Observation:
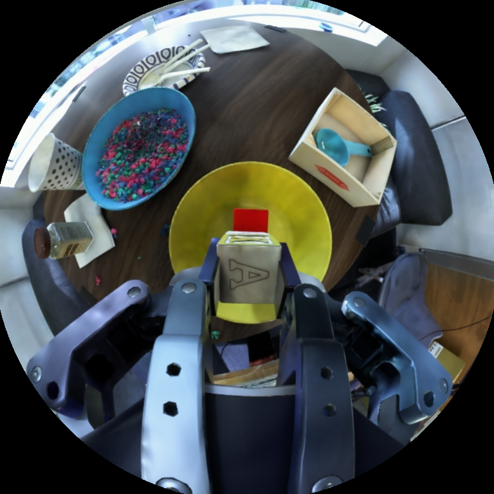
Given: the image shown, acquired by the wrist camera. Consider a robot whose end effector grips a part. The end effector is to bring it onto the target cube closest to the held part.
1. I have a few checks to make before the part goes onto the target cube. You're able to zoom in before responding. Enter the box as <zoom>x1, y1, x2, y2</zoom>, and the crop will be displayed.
<zoom>200, 210, 300, 310</zoom>
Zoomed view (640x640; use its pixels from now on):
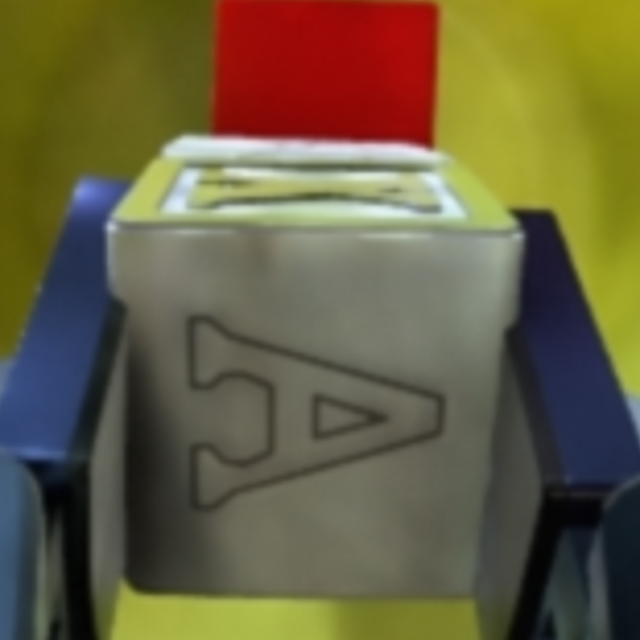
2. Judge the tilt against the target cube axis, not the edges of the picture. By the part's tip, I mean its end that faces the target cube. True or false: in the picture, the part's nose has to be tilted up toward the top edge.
False
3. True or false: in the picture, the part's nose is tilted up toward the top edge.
True
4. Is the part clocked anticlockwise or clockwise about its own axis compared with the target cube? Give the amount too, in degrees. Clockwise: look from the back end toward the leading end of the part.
2° anticlockwise
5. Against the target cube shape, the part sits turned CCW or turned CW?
CCW
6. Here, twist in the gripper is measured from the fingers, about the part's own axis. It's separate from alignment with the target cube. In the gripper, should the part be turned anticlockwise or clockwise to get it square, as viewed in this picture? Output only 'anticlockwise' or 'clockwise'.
clockwise
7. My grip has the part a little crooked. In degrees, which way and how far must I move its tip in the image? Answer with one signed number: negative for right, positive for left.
3°
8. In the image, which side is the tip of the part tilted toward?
Right
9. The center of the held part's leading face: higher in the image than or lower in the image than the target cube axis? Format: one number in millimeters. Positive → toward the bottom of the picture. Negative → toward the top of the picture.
+0.4
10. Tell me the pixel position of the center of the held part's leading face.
(307, 309)
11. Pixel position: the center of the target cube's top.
(304, 294)
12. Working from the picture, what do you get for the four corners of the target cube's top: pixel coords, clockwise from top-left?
(159, 146), (458, 157), (441, 434), (153, 427)
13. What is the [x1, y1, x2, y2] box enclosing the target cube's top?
[153, 146, 458, 434]
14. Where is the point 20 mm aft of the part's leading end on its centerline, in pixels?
(310, 383)
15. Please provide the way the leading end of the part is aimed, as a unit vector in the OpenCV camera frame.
[-0.01, -0.24, 0.97]
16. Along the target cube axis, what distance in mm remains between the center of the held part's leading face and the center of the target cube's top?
Can't tell exactly from nearly end-on: about 2 to 15 mm. A look from the side would settle it.
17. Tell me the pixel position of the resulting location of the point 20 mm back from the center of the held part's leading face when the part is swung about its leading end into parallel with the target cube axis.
(321, 356)
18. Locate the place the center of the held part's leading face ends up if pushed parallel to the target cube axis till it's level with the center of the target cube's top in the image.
(303, 298)
